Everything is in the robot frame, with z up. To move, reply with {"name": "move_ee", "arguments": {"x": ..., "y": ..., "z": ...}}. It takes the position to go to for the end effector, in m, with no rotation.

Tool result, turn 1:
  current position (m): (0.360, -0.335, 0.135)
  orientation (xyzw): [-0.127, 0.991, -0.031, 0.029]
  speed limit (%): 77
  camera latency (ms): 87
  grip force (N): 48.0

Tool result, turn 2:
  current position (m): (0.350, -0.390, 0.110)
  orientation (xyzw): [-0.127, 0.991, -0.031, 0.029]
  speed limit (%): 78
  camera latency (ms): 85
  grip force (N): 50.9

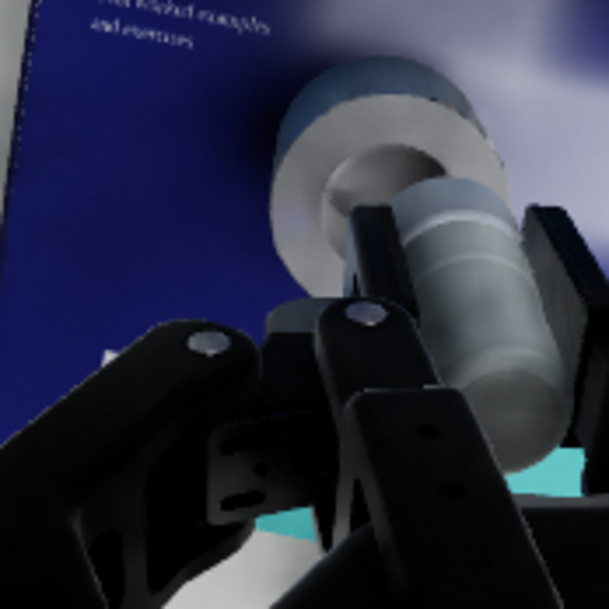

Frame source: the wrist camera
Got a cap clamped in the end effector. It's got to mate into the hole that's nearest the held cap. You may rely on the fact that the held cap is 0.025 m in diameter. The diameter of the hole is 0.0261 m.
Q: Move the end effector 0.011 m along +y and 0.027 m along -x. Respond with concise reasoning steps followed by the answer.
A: Now at (0.350, -0.390, 0.110)
Move by (-0.027, 0.011, 0.000)
x: 0.350 - 0.027 = 0.323
y: -0.390 + 0.011 = -0.379
z: 0.110 + 0.000 = 0.110
Final answer: {"name": "move_ee", "arguments": {"x": 0.323, "y": -0.379, "z": 0.110}}
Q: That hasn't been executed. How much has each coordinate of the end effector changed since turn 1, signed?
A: (-0.010, -0.055, -0.025)
